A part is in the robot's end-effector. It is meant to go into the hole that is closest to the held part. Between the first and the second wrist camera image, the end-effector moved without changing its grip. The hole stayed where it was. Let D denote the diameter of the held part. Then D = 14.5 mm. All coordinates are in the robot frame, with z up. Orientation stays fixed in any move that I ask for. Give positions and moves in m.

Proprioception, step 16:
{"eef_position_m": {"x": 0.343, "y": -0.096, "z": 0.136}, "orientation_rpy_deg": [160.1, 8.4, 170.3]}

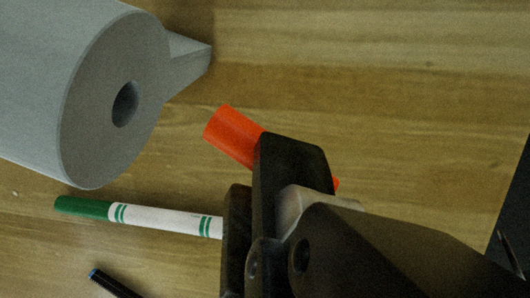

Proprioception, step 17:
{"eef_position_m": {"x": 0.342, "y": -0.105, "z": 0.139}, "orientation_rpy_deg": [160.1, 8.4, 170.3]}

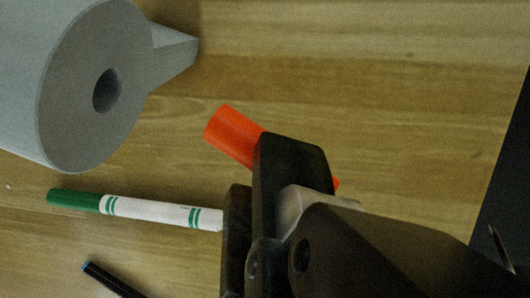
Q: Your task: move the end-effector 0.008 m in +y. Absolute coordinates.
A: {"x": 0.342, "y": -0.097, "z": 0.139}
